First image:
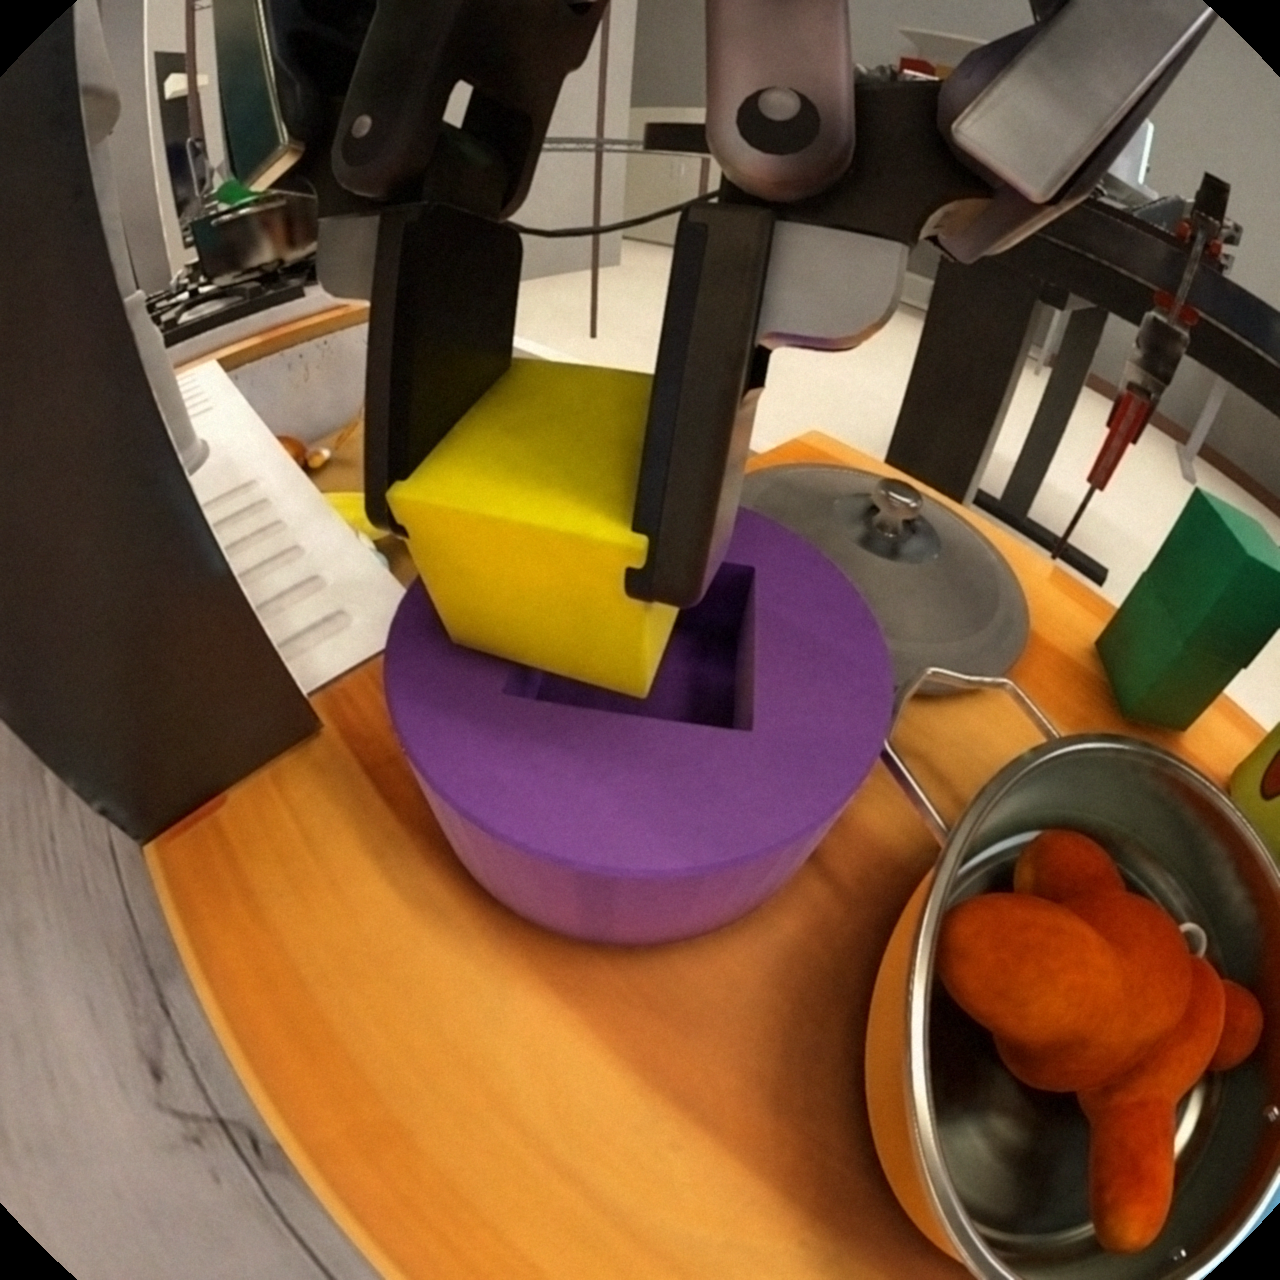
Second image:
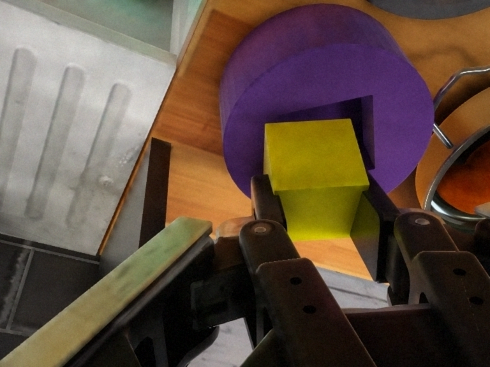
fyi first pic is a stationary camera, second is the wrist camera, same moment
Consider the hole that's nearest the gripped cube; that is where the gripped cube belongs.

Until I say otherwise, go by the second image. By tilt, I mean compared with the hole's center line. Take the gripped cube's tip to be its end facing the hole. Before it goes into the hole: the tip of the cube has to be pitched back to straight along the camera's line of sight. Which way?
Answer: Away from the lens
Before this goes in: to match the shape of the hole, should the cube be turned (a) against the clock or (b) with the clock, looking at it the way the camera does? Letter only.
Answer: a
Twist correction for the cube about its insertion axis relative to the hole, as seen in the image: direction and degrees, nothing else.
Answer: counterclockwise 10°
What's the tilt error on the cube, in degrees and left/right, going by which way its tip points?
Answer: 4° right
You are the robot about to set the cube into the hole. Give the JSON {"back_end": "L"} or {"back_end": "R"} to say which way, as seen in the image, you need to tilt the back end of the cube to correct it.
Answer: {"back_end": "R"}
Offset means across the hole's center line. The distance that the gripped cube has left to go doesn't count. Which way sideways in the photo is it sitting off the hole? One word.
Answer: left
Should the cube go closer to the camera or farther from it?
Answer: Farther
